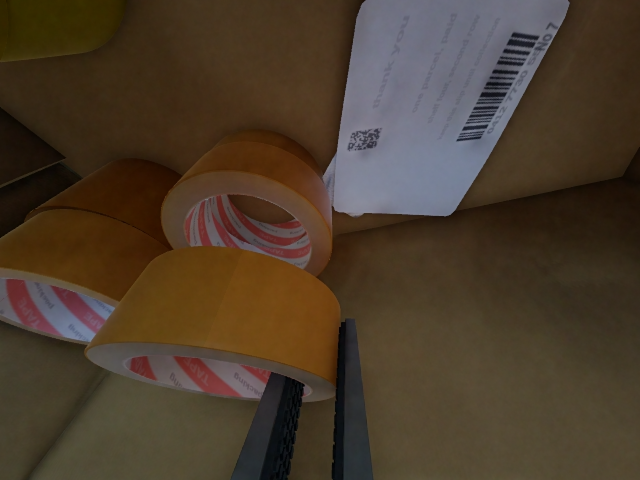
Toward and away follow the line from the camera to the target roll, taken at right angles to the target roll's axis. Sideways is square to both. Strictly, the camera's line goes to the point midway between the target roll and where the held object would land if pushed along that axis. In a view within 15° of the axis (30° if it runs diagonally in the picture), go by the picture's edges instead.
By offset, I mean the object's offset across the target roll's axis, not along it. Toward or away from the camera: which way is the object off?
Away from the camera
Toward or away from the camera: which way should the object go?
Toward the camera
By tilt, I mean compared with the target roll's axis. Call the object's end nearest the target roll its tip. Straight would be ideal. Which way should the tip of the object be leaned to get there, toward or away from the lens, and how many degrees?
Away from the lens, 4°
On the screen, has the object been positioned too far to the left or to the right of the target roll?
It has been positioned too far to the right.
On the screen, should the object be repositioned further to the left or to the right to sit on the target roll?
It should be repositioned further to the left.
